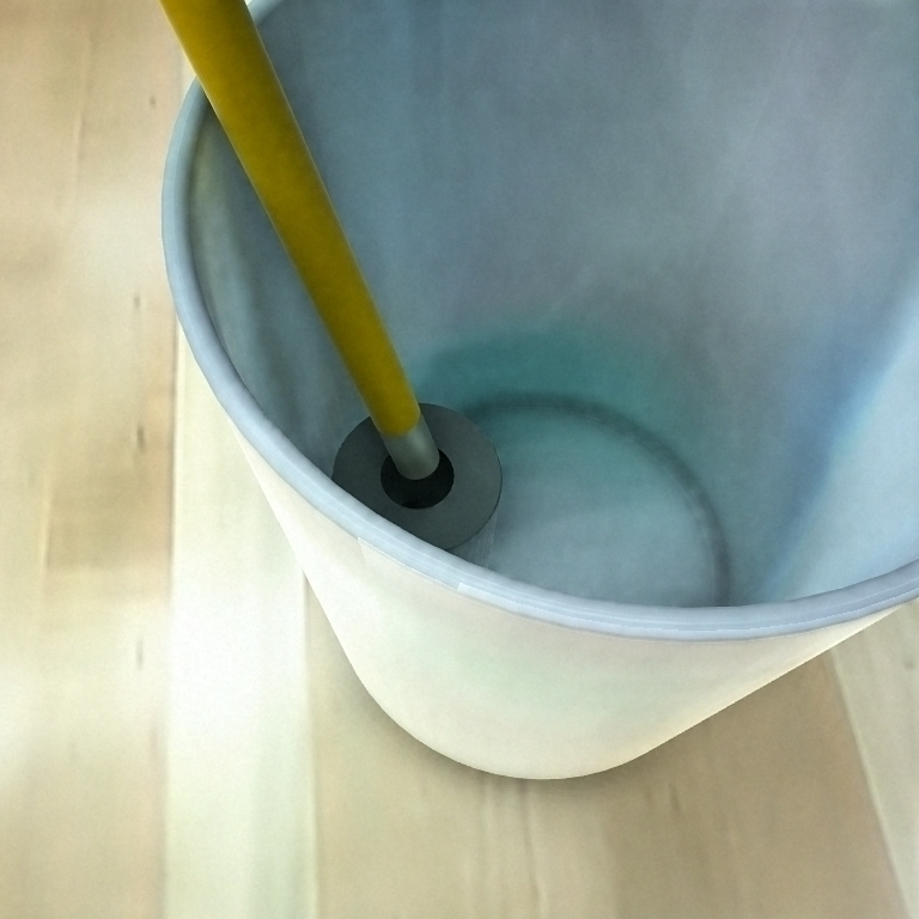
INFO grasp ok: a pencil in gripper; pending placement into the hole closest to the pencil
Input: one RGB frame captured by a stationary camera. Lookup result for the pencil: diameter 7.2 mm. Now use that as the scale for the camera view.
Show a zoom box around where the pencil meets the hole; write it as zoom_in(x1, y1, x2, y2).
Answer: zoom_in(330, 330, 550, 550)
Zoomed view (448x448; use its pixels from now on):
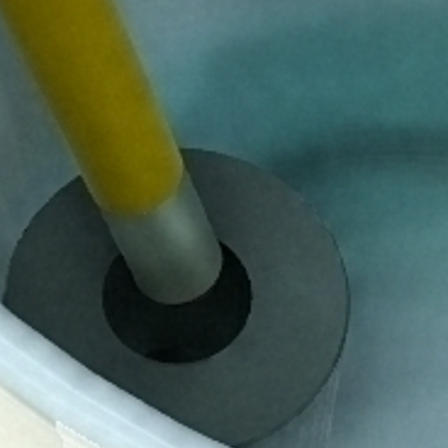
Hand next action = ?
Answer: Swing the pencil's back end 14° right and 5° to the near side, pivoting on its leading end. Then push it straight in.
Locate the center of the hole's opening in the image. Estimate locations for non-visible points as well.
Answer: (177, 295)
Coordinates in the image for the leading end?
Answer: (184, 277)
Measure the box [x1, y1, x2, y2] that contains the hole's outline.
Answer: [102, 229, 251, 363]
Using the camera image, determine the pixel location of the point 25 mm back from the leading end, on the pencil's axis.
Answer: (98, 94)
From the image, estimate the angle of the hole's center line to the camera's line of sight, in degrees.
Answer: 26°
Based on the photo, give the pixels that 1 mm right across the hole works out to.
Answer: 12.3
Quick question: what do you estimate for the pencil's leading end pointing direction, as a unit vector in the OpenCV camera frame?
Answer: [0.21, 0.51, 0.83]
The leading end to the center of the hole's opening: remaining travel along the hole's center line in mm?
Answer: 4 mm
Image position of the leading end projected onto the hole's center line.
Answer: (177, 275)
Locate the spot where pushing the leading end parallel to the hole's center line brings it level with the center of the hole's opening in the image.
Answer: (184, 297)
